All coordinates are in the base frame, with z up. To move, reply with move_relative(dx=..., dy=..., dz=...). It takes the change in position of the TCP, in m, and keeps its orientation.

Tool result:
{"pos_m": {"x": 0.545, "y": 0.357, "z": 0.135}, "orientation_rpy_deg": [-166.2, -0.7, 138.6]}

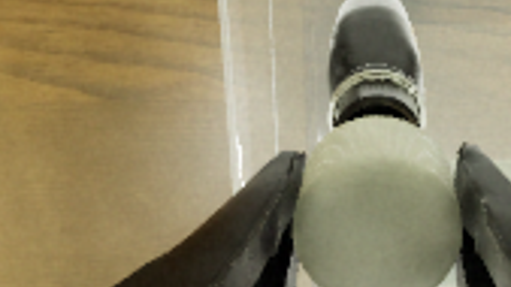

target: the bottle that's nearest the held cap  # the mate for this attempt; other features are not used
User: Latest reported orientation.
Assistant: [-166.2, -0.7, 138.6]
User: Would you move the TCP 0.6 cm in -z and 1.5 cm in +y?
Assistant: move_relative(dx=0.000, dy=0.015, dz=-0.006)
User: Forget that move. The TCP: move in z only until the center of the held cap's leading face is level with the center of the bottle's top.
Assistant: move_relative(dx=0.000, dy=0.000, dz=-0.033)
